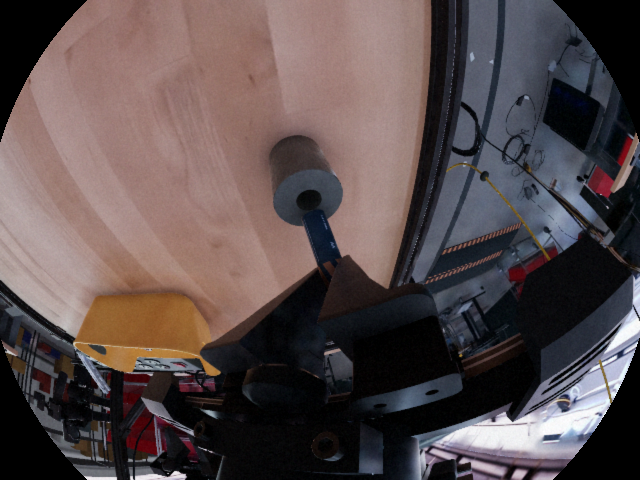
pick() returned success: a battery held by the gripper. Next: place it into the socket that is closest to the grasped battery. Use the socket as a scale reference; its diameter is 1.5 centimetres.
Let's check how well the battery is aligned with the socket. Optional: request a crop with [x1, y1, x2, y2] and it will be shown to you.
[240, 160, 380, 300]
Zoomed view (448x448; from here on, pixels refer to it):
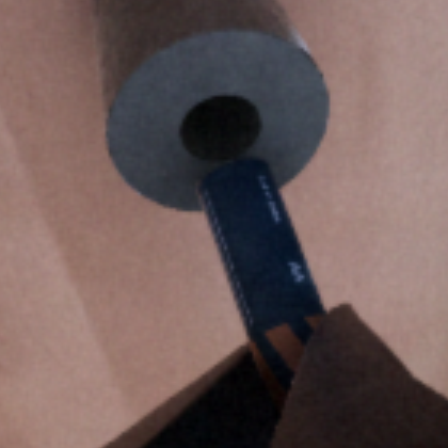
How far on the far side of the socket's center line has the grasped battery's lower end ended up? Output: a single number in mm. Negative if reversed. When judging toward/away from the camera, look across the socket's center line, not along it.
8.0
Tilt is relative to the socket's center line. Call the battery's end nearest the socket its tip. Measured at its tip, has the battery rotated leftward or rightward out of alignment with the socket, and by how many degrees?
Leftward, 2°
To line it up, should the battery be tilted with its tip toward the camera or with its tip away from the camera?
Tilt it 25° with its tip away from the camera.
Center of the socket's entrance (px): (221, 129)
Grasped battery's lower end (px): (232, 176)
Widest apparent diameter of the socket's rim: 83 px
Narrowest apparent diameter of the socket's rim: 65 px
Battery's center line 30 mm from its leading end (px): (288, 328)
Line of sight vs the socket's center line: 38°
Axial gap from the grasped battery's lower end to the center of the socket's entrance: 4.2 mm
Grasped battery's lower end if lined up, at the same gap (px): (225, 143)
